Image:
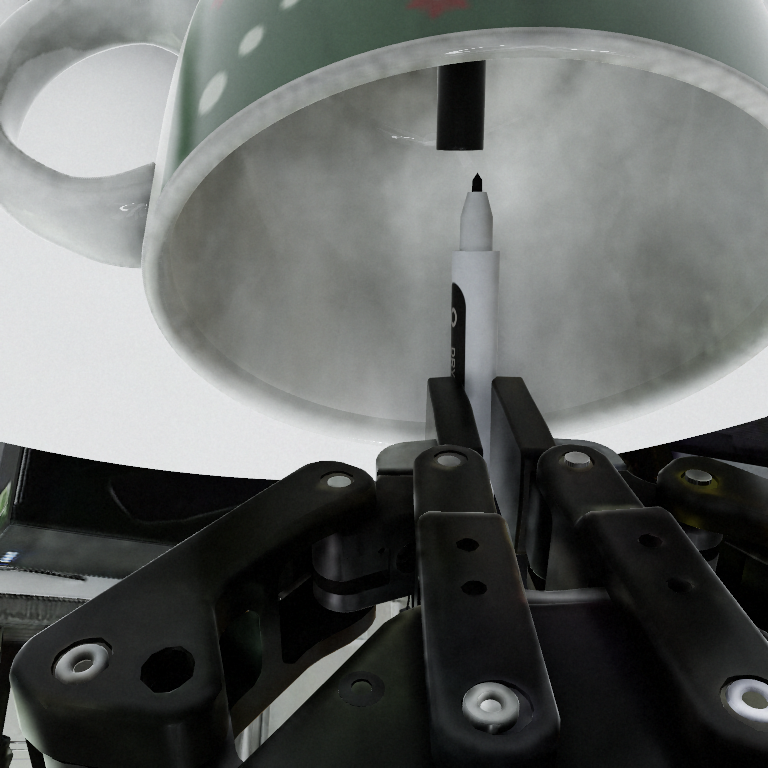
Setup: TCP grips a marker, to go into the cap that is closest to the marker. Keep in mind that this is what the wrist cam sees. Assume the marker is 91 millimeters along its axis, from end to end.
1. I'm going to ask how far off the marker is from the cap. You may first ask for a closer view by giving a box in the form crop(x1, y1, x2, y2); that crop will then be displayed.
crop(390, 100, 580, 290)
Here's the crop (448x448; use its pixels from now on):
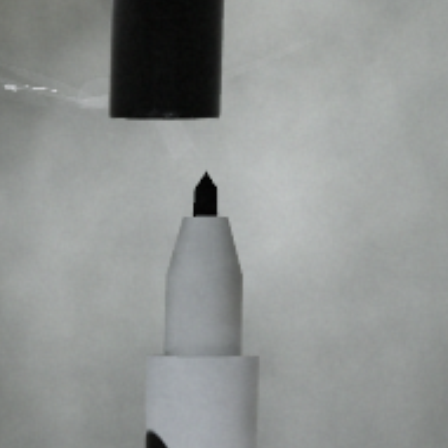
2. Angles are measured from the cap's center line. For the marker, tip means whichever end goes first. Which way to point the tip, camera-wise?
Toward the camera.
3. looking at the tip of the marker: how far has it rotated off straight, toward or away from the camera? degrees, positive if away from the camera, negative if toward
+4.6°
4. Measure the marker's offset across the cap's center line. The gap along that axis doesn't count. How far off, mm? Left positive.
-3.8 mm
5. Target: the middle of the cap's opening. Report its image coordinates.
(164, 118)
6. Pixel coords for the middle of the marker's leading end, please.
(206, 170)
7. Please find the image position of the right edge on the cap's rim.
(205, 118)
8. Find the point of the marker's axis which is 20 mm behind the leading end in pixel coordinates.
(201, 401)
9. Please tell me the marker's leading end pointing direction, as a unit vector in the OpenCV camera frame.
[0.00, -0.98, -0.19]
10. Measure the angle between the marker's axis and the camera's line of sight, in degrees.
85.9°
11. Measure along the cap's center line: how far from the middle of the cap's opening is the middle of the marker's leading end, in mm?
4.5 mm
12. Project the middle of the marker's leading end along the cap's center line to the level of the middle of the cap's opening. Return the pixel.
(207, 117)
